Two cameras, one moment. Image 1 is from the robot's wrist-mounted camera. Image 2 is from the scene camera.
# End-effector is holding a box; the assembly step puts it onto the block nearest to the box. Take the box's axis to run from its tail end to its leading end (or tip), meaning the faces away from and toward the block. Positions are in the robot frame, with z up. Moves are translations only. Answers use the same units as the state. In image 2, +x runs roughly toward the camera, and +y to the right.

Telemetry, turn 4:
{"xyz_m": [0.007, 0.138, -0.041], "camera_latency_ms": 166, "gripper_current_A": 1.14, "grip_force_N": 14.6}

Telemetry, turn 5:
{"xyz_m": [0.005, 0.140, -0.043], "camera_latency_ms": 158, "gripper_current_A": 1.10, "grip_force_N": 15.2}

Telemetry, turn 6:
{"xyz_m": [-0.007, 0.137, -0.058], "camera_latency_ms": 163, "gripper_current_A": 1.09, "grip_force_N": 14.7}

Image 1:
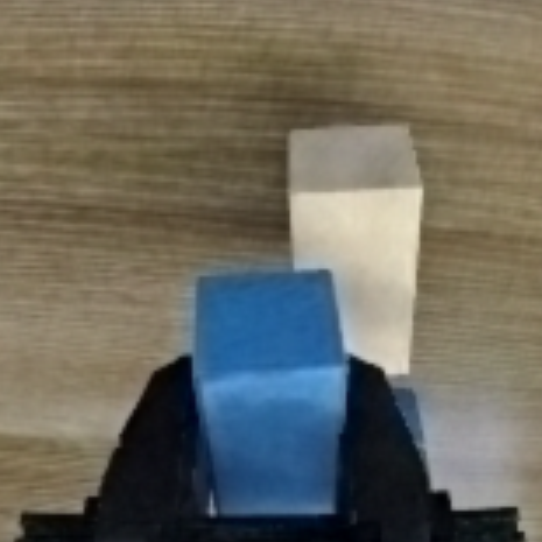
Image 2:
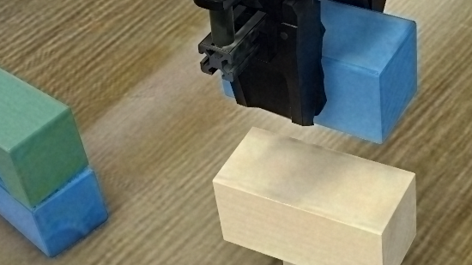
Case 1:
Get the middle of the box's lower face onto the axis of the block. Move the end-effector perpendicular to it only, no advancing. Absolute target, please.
[0.016, 0.136, -0.058]

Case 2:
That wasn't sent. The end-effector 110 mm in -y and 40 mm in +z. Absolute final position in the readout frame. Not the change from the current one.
[-0.007, 0.027, -0.018]

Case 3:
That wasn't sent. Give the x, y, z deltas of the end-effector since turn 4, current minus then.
[-0.014, -0.001, -0.017]
